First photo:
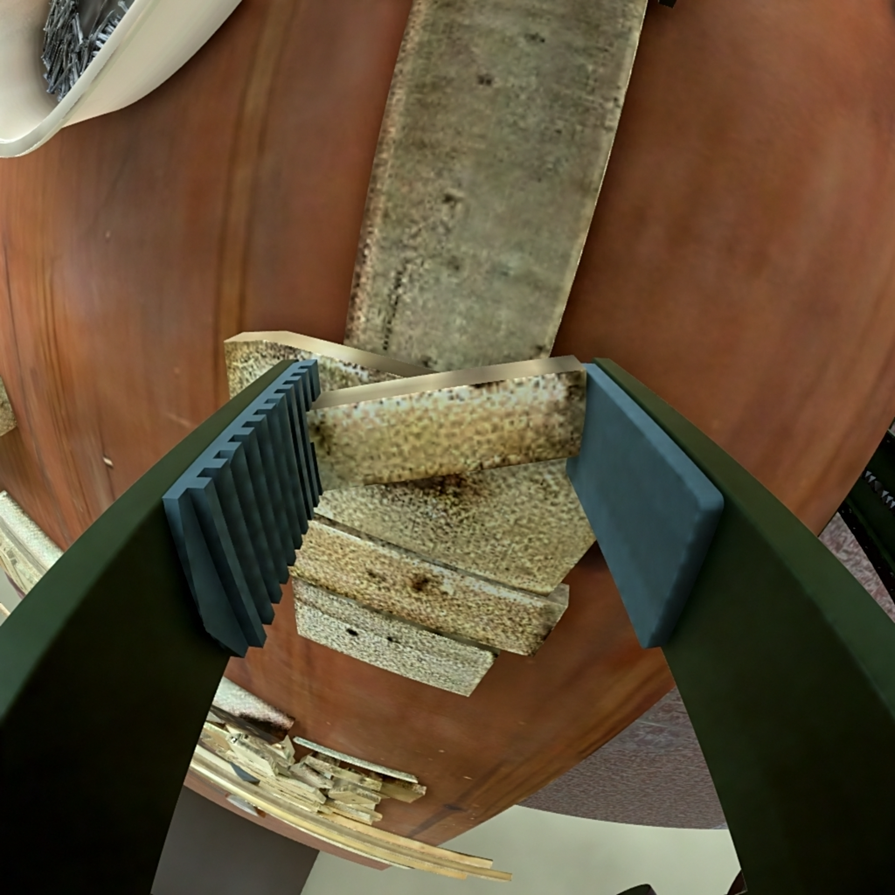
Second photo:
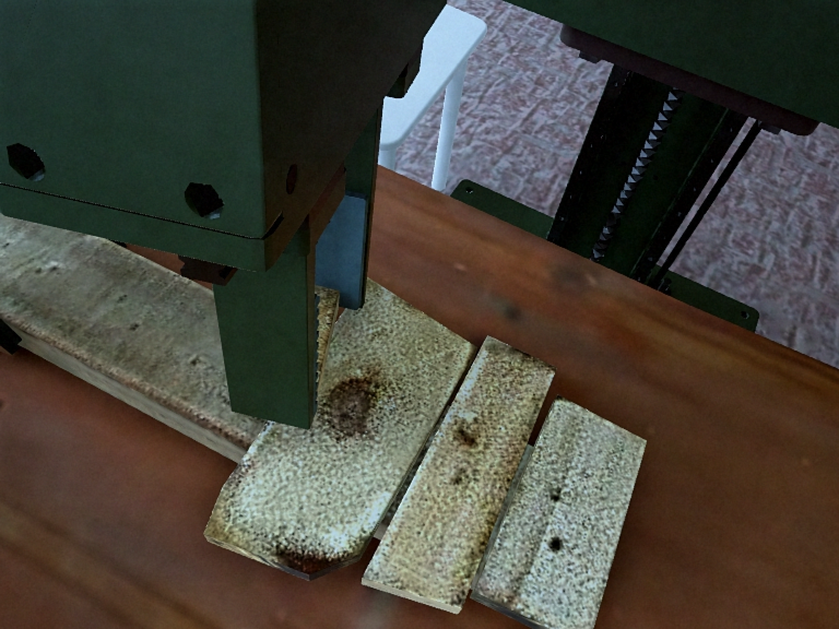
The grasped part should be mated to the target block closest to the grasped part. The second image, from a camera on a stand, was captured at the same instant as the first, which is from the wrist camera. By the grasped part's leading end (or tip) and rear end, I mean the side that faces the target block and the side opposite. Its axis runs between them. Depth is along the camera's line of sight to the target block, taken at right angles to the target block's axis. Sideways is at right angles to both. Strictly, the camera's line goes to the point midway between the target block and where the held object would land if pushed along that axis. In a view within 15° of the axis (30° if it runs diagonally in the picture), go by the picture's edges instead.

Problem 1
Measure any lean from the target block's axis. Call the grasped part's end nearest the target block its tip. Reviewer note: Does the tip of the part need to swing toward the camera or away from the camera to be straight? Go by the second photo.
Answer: The tip needs to swing 14° away from the camera.
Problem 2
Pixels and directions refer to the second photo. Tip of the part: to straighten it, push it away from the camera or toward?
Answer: Away
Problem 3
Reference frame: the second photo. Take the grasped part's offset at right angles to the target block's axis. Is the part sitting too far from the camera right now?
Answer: Yes
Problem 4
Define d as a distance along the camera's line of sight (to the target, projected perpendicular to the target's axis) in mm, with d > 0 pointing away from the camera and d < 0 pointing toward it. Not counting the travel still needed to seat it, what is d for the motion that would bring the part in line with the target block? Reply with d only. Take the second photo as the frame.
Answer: -19.9
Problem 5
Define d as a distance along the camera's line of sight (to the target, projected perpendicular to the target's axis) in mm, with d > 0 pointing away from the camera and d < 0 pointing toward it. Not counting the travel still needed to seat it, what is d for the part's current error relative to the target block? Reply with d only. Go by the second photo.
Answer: 19.9
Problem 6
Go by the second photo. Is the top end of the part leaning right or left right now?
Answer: Right
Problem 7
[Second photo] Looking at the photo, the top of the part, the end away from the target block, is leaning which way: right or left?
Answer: right
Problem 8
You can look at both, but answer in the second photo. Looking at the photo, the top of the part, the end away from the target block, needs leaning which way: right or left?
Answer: left
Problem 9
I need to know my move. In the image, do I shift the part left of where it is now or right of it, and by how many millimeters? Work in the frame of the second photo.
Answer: Right of it, 14.9 mm
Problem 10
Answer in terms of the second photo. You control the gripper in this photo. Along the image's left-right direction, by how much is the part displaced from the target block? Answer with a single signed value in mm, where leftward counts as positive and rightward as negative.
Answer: +14.9 mm
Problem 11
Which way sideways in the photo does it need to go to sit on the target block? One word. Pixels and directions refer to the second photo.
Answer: right
